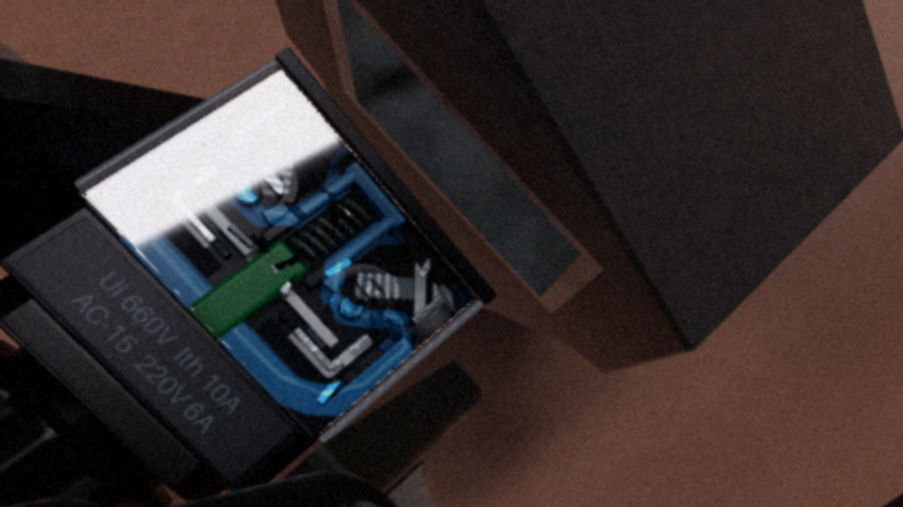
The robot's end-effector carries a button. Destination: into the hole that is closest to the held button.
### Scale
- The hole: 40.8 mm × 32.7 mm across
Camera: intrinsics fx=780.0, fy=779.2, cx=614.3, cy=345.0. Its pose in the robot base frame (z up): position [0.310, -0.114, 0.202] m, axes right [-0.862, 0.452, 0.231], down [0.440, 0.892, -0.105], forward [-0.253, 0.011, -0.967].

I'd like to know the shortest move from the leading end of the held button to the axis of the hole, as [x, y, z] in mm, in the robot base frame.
[-0.8, 2.7, 1.2]
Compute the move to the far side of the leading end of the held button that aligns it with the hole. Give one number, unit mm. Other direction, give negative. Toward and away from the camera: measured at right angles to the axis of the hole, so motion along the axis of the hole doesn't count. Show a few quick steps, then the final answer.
Leading end at [378, 204], hole at [454, 167]
Gap along the axis ≈ 10.8 mm
Pushed straight in, it lands at [439, 154]
Its miss has a component of 3.1 px to the far side
Scale that way ≈ 1.75 px/mm
Offset = 3.1 / 1.75 = 1.8 mm
So: -1.8
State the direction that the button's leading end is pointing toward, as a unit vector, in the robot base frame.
[-0.95, -0.28, -0.15]
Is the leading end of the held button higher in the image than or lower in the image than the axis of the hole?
Higher
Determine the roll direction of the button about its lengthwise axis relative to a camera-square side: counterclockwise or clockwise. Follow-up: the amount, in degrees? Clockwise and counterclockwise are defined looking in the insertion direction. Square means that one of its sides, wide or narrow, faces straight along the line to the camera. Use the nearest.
Counterclockwise, 5°
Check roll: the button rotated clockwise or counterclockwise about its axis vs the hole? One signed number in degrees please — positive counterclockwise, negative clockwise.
-9
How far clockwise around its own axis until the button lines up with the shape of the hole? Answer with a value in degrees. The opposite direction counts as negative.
-9
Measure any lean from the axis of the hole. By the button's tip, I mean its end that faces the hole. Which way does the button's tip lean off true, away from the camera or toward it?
Away
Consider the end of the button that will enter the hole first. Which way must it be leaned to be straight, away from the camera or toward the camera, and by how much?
Toward the camera, 8°
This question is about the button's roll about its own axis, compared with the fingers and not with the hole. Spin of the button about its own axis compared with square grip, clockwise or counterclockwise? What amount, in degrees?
Clockwise, 10°
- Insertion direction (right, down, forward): [0.70, -0.68, 0.24]
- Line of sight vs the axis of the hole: 76°
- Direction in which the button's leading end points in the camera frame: [0.66, -0.65, 0.38]
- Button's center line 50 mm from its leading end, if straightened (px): [52, 474]
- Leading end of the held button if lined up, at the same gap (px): [393, 218]
